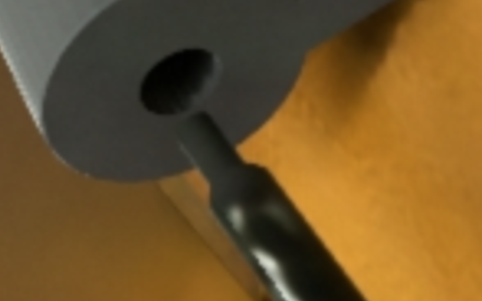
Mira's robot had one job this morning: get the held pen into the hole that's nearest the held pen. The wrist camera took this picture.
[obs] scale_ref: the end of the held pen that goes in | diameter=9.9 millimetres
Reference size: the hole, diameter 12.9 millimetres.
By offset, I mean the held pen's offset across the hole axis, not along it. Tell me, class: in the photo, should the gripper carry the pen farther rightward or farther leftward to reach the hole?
It should carry it farther rightward.
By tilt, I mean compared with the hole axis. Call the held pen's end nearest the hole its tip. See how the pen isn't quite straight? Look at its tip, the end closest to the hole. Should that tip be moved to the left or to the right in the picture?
Right
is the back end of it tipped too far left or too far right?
right
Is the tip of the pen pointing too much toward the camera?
Yes
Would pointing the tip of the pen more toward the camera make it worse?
Yes
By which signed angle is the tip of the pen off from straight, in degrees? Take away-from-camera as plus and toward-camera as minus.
-4°
